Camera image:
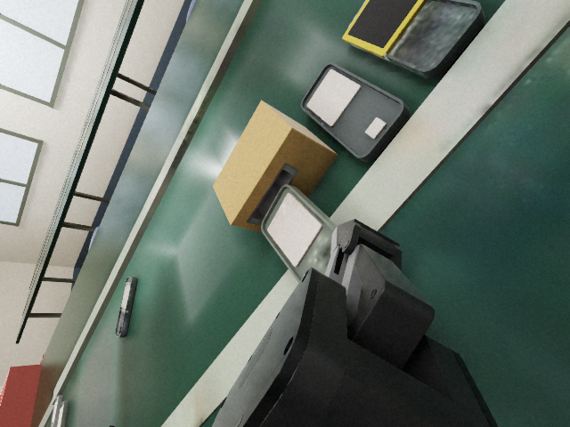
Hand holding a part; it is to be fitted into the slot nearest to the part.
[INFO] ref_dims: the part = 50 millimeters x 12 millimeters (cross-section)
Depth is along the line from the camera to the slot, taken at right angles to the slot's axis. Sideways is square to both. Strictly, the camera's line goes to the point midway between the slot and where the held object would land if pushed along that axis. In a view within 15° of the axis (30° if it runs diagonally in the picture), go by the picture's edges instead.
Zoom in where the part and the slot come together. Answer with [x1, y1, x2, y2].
[200, 140, 350, 290]
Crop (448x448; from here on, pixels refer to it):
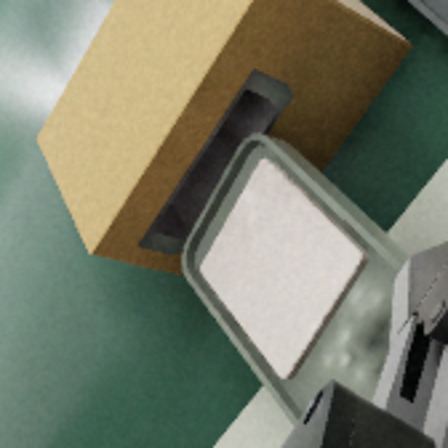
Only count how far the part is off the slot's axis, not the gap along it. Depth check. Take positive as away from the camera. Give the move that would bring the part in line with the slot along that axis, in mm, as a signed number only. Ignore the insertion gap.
-10.7
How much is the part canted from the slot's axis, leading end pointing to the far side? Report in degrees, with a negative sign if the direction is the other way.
1
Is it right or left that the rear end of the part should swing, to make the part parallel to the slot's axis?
Left
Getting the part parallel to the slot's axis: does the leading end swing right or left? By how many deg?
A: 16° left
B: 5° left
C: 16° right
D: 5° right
D
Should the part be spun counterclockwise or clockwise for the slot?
Clockwise
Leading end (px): (226, 198)
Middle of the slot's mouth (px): (215, 169)
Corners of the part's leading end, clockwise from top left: (244, 134), (273, 144), (209, 256), (180, 250)
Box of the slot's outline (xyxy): [156, 88, 275, 238]
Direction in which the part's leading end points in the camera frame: [-0.48, -0.53, 0.70]
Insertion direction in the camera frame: [-0.42, -0.60, 0.69]
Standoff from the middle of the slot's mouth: 1.5 mm
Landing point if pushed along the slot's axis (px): (224, 195)
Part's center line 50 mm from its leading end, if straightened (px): (302, 308)
